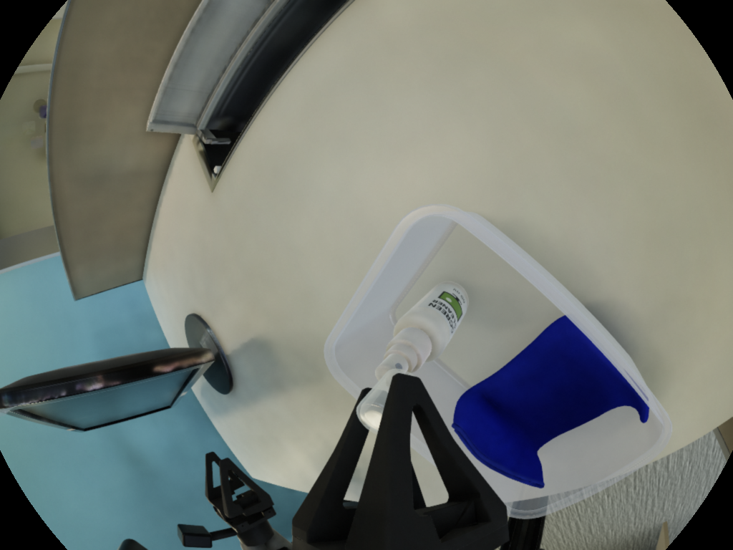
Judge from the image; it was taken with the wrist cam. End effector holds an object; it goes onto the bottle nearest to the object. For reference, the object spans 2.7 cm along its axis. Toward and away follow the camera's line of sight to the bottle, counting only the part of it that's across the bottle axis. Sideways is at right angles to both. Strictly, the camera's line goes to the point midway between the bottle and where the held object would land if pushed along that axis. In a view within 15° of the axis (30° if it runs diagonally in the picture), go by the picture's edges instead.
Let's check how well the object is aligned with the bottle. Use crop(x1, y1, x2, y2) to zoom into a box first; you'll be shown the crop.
crop(350, 340, 470, 460)
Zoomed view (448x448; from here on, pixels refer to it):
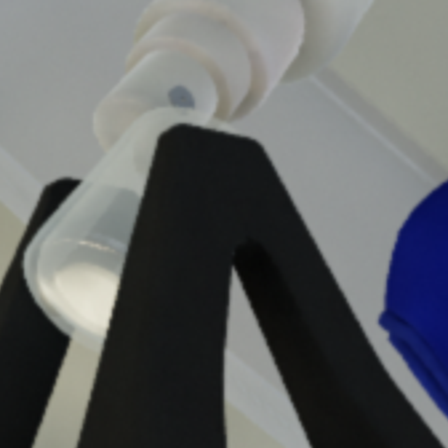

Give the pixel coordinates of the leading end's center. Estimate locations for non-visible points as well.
(198, 170)

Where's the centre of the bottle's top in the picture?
(133, 137)

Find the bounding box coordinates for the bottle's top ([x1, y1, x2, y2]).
[90, 95, 177, 177]

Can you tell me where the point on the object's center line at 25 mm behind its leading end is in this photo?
(104, 293)

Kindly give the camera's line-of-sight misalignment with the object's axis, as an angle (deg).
47°

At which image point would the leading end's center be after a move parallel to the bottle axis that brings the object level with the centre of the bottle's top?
(205, 160)

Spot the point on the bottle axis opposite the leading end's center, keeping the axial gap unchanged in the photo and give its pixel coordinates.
(124, 146)

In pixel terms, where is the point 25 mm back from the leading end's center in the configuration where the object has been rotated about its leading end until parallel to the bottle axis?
(107, 285)

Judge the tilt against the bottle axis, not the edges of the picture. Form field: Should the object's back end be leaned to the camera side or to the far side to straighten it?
The back end should be leaned 4° to the camera side.

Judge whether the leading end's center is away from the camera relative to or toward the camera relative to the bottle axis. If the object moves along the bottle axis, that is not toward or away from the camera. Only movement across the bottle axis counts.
Toward

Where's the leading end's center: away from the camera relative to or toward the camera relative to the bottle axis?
Toward
